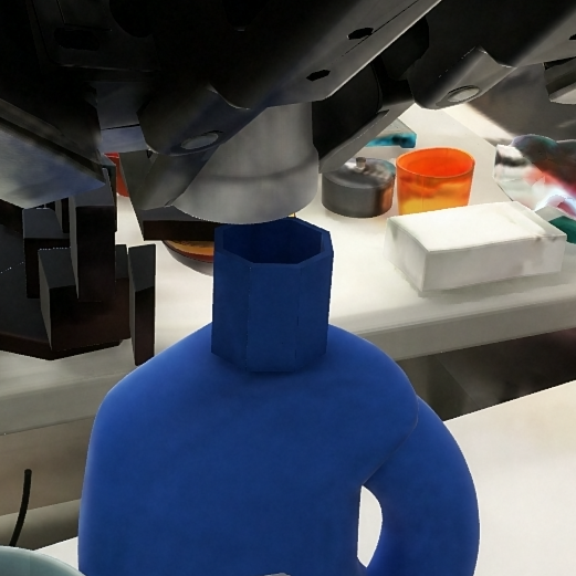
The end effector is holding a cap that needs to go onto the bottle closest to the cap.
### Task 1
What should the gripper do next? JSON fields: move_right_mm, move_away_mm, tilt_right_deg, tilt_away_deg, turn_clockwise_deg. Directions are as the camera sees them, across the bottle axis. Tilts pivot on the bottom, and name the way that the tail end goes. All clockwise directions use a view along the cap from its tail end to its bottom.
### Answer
{"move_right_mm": 5.7, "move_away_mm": -8.5, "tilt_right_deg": 2, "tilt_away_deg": 5, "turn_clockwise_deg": 0}
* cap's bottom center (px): (240,186)
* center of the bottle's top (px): (273,240)
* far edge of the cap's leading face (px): (243,152)
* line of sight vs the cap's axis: 62°
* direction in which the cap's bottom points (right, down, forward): [-0.06, 0.86, 0.50]
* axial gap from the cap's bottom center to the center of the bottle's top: 6 mm
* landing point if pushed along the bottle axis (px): (239,216)
